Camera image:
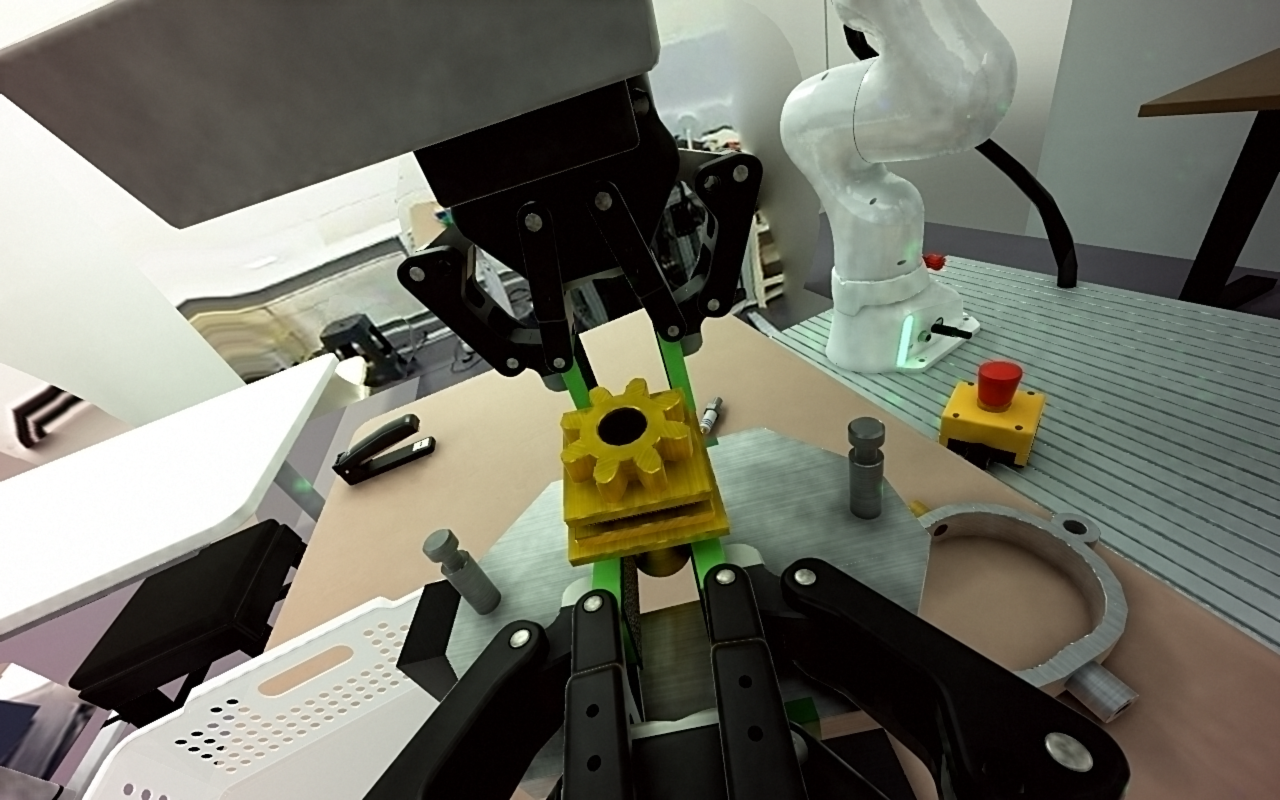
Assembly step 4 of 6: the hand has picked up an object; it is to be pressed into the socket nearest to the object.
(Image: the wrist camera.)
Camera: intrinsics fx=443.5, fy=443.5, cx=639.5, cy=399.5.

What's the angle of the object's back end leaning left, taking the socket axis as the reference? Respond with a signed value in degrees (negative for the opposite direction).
-2

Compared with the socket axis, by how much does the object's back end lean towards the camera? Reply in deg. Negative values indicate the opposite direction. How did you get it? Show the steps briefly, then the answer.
If it were straight, the object would be seen about 39° from end-on
It's seen about 27° from end-on
Its back end leans 39 - 27 = 12° closer to the camera, so its lower end points farther from the camera
Answer: 12

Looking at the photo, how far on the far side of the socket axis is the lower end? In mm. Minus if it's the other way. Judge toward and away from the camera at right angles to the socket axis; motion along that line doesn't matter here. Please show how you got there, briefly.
Lower end at [661, 547], socket at [669, 556]
Gap along the axis ≈ 2.9 mm
Pushed straight in, it lands at [662, 552]
Its miss has a component of 7.0 px farther from the camera
Scale that way ≈ 2.33 px/mm
Offset = 7.0 / 2.33 = 3.0 mm
Answer: 3.0
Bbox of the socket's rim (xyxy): [618, 505, 733, 617]
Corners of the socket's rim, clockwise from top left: [618, 528], [709, 505], [733, 591], [623, 617]
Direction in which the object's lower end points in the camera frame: [0.18, 0.68, 0.71]
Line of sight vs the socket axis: 37 degrees
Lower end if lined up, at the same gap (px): [668, 551]
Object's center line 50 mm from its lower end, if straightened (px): [619, 443]
